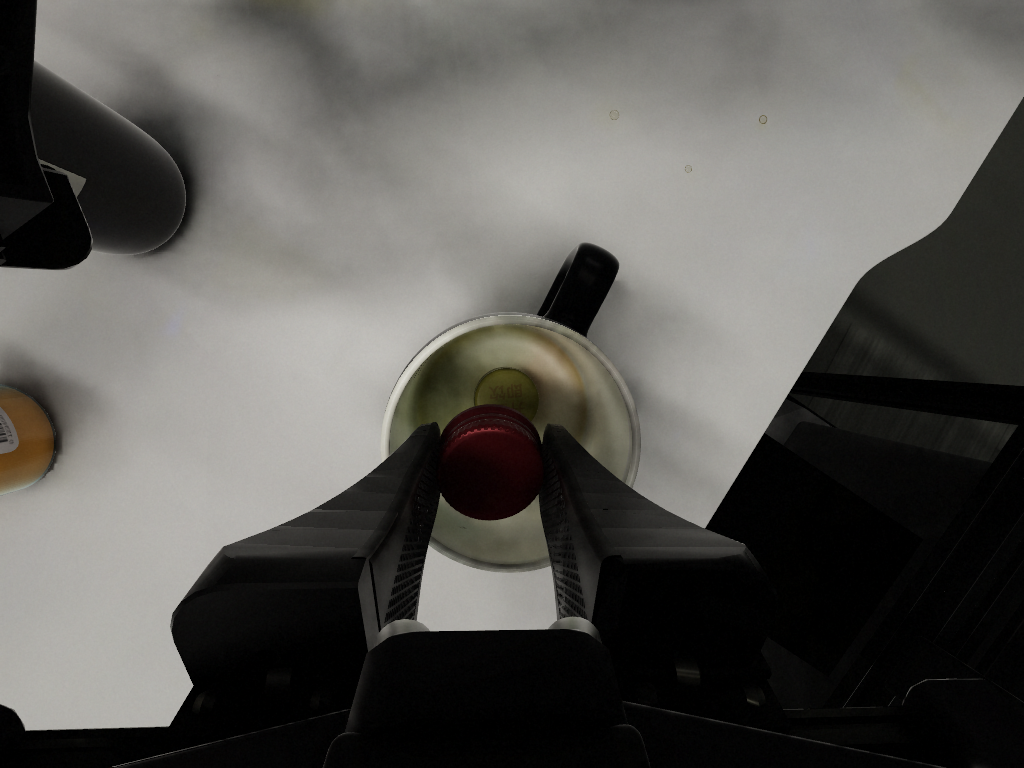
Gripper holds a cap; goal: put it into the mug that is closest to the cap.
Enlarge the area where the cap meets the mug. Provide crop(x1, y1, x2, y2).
crop(320, 220, 860, 760)
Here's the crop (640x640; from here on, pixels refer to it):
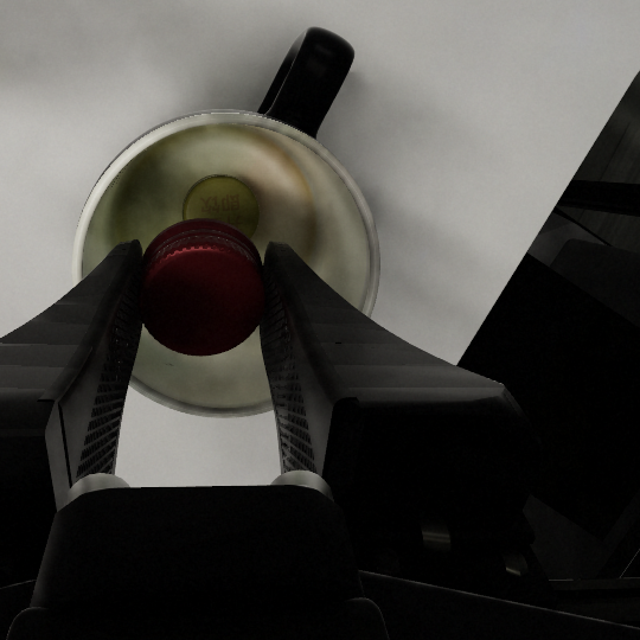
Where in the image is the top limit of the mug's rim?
[229, 122]
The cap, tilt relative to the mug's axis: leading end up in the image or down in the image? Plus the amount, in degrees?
up, 13.9 degrees
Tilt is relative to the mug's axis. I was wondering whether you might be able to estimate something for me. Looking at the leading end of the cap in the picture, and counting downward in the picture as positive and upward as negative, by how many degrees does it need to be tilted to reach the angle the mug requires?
+13.9°
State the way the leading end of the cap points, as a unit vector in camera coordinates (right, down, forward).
[-0.06, -0.32, 0.95]
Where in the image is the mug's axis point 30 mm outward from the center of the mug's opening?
[237, 305]
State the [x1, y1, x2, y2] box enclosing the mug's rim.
[81, 122, 372, 409]
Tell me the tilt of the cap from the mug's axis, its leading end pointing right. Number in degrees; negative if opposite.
-0.4
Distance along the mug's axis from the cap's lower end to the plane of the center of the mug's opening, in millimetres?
Unclear from nearly end-on: about 2 to 15 mm. A look from the side would settle it.
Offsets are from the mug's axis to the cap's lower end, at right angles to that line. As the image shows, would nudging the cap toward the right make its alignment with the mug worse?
No
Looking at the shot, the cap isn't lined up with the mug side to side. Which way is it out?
Left
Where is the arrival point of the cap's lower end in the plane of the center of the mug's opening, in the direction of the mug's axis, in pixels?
[201, 270]
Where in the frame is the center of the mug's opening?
[229, 269]
